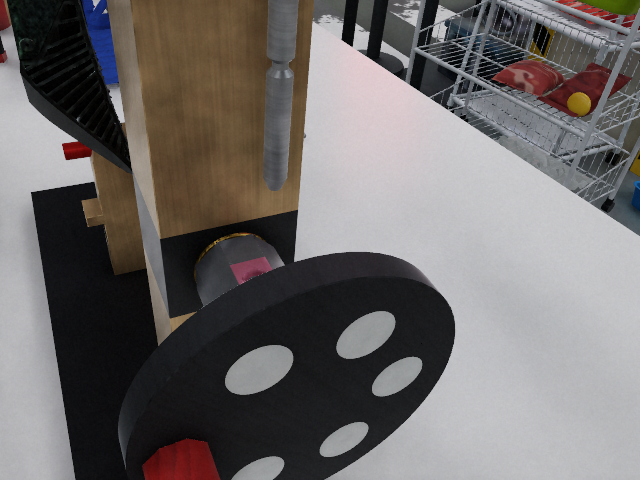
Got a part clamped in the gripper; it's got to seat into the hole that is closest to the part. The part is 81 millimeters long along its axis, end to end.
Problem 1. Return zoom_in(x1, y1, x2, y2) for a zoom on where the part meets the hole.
zoom_in(70, 30, 390, 350)
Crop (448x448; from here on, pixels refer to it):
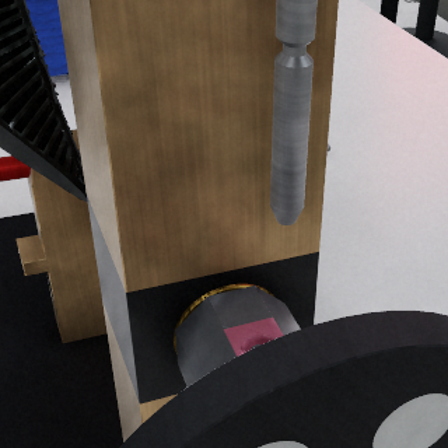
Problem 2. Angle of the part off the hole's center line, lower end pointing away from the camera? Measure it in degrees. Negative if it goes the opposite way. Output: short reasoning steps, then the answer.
Lower end at [286, 221]
30 mm back along its center line: [293, 62]
If it were straight, that would be at [292, 61]
The difference has a component of 0.8 px nearer to the camera
At about 2.68 px/mm, that's 0.8 / 2.68 = 0.3 mm
Its back end leans asin(0.3 / 30) = 1° that way, so its lower end points further from the camera
Final answer: 1
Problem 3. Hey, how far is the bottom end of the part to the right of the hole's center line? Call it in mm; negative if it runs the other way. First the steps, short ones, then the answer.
Lower end at [286, 221], hole at [262, 348]
Gap along the axis ≈ 31.1 mm
Pushed straight in, it lands at [281, 346]
Its miss has a component of 18.6 px to the right
Scale that way ≈ 4.92 px/mm
Offset = 18.6 / 4.92 = 3.8 mm
Final answer: 3.8
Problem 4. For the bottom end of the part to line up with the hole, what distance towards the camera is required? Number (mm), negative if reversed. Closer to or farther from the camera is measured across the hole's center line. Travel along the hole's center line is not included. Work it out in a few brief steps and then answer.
Lower end at [286, 221], hole at [262, 348]
Gap along the axis ≈ 31.1 mm
Pushed straight in, it lands at [281, 346]
Its miss has a component of 2.4 px further from the camera
Scale that way ≈ 3.4 px/mm
Offset = 2.4 / 3.4 = 0.7 mm
Final answer: 0.7
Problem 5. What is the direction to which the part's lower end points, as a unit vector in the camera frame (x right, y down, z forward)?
[-0.09, 0.76, 0.64]
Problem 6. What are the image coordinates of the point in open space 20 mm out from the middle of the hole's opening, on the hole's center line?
[263, 271]
